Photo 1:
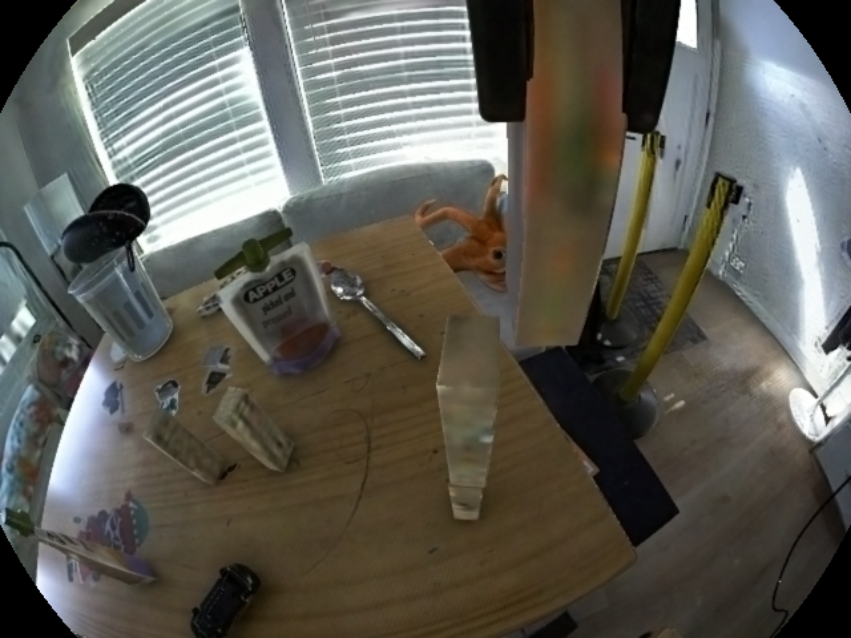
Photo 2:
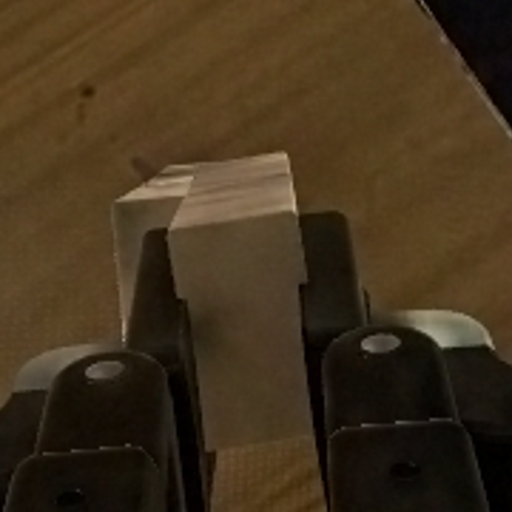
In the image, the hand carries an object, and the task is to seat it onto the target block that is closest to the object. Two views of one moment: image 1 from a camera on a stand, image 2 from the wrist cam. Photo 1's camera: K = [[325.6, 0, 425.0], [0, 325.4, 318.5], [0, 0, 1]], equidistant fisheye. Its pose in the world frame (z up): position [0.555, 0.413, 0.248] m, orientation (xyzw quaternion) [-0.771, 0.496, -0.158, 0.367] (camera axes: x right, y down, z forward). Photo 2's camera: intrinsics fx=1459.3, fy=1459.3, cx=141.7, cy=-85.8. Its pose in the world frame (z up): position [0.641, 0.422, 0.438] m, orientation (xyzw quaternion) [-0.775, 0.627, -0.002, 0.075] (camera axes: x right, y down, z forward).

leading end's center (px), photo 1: (538, 308)
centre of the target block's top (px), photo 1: (471, 347)
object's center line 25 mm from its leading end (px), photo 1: (551, 218)
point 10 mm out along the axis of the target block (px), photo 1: (470, 319)
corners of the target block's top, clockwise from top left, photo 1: (447, 313), (500, 314), (500, 389), (435, 386)
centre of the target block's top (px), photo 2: (160, 272)
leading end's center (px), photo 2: (254, 234)
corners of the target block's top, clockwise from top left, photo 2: (109, 201), (196, 193), (213, 344), (124, 352)
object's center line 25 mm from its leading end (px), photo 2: (254, 257)
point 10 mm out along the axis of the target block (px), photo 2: (155, 279)
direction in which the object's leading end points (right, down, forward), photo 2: [0.08, 0.08, 0.99]
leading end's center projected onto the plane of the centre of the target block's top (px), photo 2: (255, 229)
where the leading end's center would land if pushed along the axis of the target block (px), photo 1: (534, 332)

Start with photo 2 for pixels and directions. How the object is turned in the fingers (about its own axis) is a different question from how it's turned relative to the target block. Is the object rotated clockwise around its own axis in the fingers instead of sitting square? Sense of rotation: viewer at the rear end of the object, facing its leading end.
no

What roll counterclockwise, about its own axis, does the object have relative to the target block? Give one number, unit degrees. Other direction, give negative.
3

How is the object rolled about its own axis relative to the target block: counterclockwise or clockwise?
counterclockwise

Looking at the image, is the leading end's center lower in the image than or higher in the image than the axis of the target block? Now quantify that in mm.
7.4 mm higher

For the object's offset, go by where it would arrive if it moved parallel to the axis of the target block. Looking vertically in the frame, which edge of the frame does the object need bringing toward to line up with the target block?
The bottom edge

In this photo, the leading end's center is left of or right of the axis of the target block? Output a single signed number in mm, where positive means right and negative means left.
16.2

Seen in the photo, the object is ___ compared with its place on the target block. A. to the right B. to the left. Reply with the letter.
A

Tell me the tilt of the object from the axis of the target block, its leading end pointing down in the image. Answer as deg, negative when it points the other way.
-2
